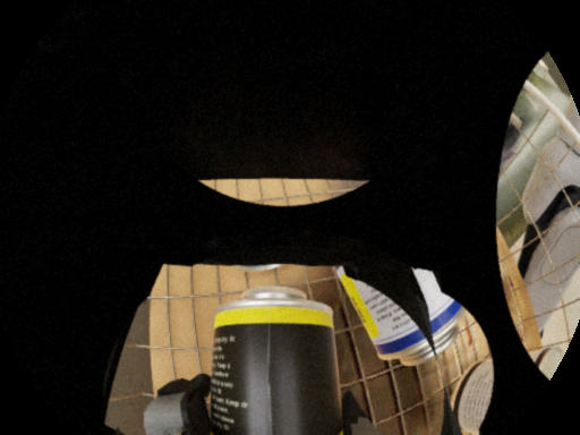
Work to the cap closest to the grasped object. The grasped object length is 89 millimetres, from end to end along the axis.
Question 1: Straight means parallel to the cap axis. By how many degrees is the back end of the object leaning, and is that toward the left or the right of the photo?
11°, toward the left.

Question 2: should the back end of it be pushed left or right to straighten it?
right

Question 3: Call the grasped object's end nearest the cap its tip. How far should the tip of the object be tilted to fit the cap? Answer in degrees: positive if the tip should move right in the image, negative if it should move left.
-11°

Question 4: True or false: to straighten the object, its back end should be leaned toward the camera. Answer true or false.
false

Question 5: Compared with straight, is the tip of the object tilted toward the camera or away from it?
The tip is tilted 8° away from the camera.

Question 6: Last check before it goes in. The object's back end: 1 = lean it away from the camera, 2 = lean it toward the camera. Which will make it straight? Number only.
1
